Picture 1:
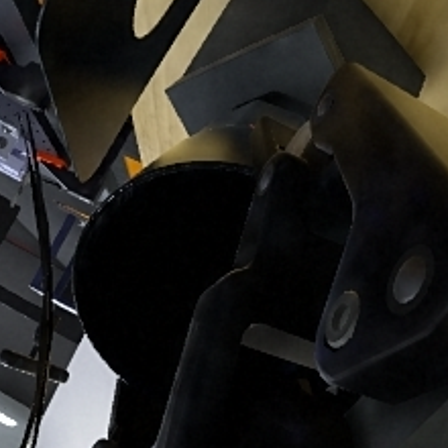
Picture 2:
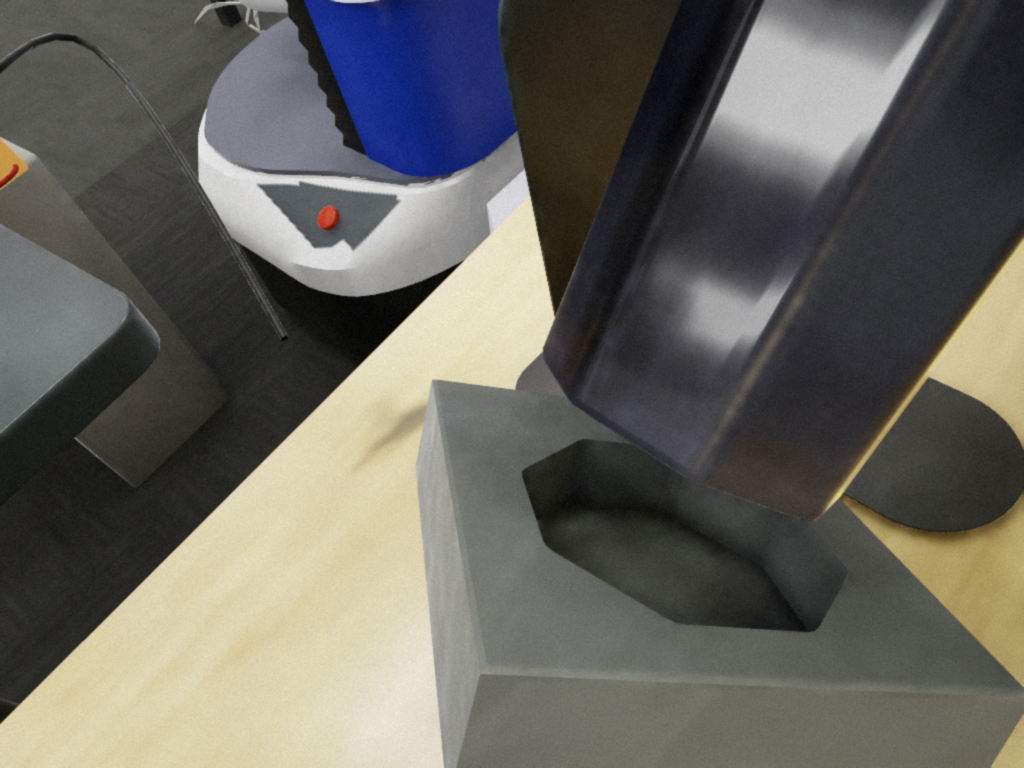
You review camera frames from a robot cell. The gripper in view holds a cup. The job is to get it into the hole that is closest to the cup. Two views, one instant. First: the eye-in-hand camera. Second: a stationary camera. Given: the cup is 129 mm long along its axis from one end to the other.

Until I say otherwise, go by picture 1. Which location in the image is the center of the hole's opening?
(279, 149)

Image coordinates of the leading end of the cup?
(261, 159)

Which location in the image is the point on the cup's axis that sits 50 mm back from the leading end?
(249, 198)

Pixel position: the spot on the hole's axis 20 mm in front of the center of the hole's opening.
(268, 166)

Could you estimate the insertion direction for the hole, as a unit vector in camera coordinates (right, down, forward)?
[0.32, -0.45, 0.83]

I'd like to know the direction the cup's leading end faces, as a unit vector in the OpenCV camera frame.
[0.15, -0.33, 0.93]

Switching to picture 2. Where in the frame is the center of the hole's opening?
(680, 520)

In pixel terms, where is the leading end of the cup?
(684, 429)

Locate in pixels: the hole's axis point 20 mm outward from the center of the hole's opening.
(715, 420)

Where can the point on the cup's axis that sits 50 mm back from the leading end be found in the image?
(836, 153)

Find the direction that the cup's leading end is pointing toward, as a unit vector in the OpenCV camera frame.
[-0.41, 0.87, 0.27]

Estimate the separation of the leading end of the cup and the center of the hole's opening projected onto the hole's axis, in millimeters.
16.2 mm

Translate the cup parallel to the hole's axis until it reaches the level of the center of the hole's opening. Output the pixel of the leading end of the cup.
(657, 508)

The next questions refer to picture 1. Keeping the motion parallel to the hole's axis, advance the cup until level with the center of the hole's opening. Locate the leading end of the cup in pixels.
(270, 145)

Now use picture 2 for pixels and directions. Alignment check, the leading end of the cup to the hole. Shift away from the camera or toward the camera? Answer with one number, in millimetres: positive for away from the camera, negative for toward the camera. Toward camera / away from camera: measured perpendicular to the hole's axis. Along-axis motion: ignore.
-1.2

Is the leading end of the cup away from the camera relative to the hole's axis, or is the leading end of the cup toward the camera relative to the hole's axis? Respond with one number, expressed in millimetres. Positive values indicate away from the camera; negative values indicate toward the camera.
+1.2

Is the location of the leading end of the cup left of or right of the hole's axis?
Left

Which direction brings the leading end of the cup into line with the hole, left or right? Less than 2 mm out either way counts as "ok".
Right

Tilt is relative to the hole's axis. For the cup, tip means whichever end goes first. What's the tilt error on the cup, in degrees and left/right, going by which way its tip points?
10° left

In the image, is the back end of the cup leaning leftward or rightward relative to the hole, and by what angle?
Rightward, 10°

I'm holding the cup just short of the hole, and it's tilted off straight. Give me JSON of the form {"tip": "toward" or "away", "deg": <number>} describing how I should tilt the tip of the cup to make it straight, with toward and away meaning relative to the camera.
{"tip": "away", "deg": 9}

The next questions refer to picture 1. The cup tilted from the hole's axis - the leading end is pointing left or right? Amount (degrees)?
Left, 10°

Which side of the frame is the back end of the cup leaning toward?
Right

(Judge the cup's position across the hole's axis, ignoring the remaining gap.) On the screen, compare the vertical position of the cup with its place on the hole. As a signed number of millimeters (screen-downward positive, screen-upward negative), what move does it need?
+1.2 mm

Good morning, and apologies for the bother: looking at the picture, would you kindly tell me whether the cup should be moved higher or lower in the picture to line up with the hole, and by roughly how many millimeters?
Lower, by 1.2 mm
